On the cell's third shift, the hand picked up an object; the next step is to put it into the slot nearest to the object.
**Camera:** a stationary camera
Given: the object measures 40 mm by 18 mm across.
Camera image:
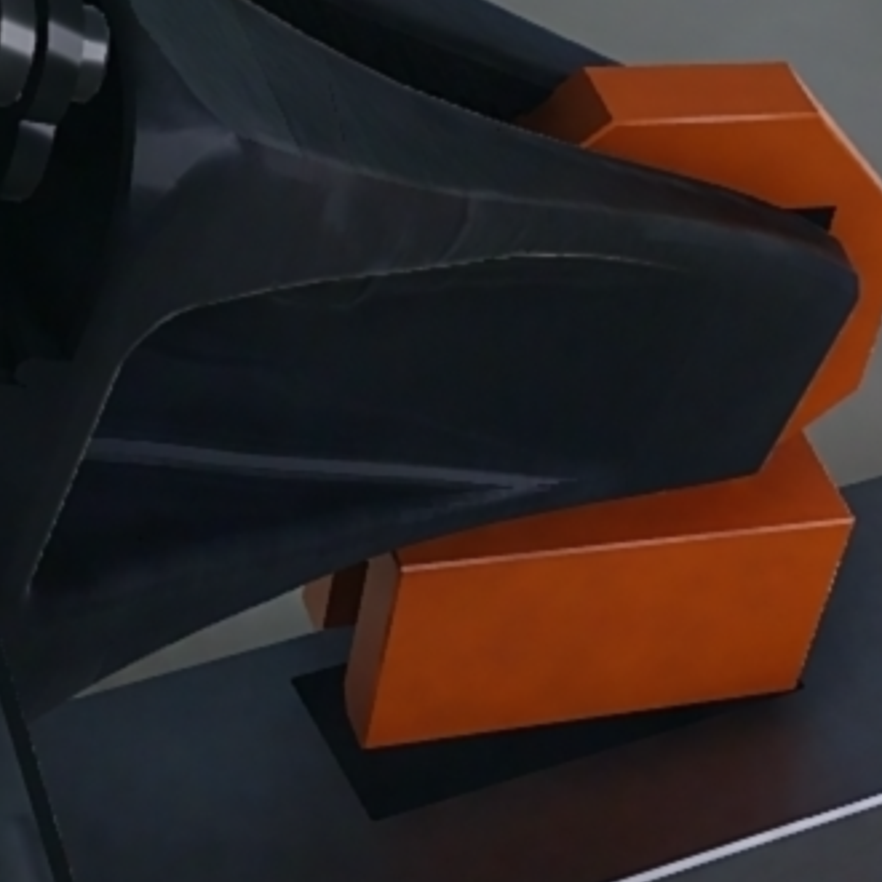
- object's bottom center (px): (552, 645)
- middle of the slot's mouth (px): (550, 683)
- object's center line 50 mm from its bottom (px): (675, 187)
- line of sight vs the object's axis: 46°
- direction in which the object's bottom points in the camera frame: [-0.26, 0.72, 0.65]
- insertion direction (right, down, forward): [-0.10, 0.77, 0.63]
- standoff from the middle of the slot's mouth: 0.0046 m
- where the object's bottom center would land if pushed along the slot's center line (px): (550, 683)

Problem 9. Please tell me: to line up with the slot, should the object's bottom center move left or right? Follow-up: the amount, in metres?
0.0000 m

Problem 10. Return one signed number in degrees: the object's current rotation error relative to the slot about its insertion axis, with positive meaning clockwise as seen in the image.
5

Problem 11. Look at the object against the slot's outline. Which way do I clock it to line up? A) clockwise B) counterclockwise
B

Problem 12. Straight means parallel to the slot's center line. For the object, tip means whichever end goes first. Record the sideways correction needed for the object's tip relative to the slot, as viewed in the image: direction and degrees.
Right, 9°

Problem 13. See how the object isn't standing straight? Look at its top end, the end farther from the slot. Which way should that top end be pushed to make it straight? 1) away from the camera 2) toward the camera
1
